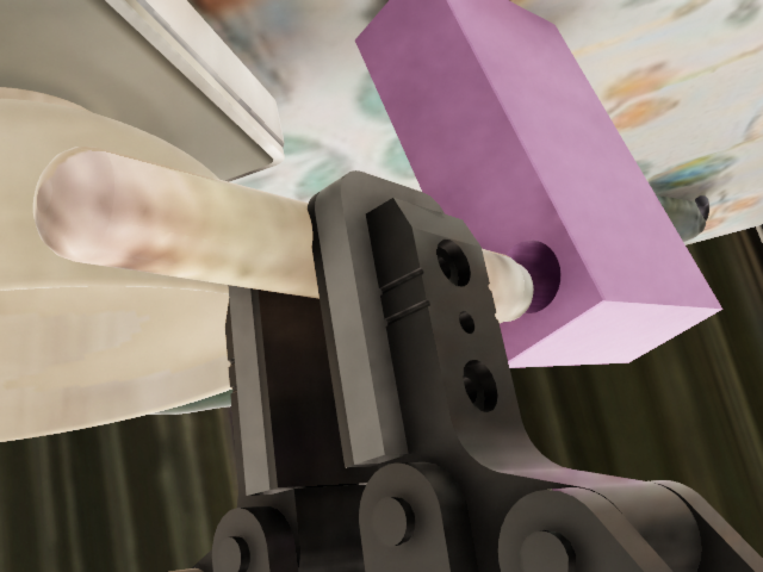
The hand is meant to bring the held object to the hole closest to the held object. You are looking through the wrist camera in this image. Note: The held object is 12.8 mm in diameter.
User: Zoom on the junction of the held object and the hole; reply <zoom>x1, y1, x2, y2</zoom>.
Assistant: <zoom>430, 220, 590, 380</zoom>
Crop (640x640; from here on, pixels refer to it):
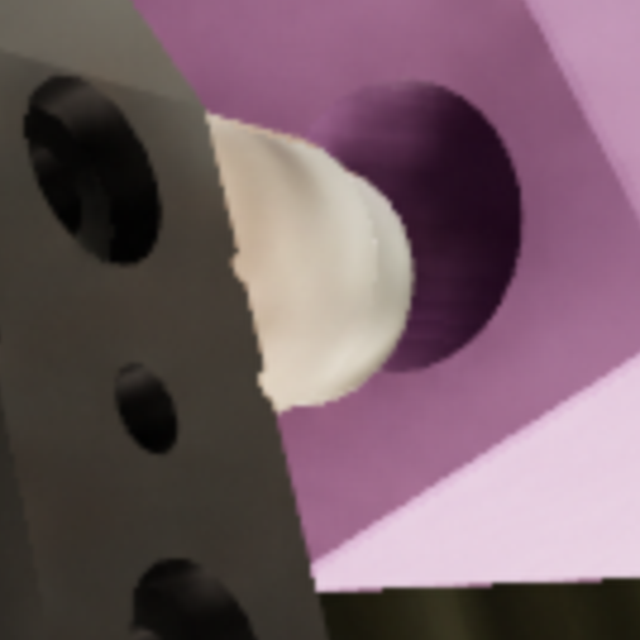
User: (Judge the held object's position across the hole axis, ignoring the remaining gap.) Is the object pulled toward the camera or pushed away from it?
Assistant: pushed
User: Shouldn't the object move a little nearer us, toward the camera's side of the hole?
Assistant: Yes
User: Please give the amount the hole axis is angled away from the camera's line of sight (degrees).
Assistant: 34°
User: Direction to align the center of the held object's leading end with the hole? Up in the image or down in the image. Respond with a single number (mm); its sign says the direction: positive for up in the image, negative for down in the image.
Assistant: 3.2
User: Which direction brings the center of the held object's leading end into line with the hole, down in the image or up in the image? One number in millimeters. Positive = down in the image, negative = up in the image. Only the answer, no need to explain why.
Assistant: -3.2
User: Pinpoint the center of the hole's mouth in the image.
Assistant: [394, 225]
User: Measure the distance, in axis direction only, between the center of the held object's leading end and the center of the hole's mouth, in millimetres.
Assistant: 2.2 mm
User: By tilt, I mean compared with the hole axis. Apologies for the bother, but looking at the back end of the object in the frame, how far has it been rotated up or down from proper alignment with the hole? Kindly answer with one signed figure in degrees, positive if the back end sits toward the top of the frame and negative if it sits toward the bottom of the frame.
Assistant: +4°
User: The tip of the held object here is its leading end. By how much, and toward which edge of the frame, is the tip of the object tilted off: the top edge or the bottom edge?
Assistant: 4° toward the bottom edge
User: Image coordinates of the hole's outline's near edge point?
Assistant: [522, 235]
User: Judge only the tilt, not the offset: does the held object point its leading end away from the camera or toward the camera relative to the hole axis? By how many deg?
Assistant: 0°
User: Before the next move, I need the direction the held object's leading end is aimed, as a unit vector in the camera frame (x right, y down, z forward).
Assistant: [0.69, 0.12, 0.72]
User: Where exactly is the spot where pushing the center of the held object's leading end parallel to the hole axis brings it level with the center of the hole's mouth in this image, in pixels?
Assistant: [350, 290]
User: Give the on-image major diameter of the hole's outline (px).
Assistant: 294 px
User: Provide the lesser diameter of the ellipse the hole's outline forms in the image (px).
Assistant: 247 px
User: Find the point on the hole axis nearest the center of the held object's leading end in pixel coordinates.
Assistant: [367, 223]
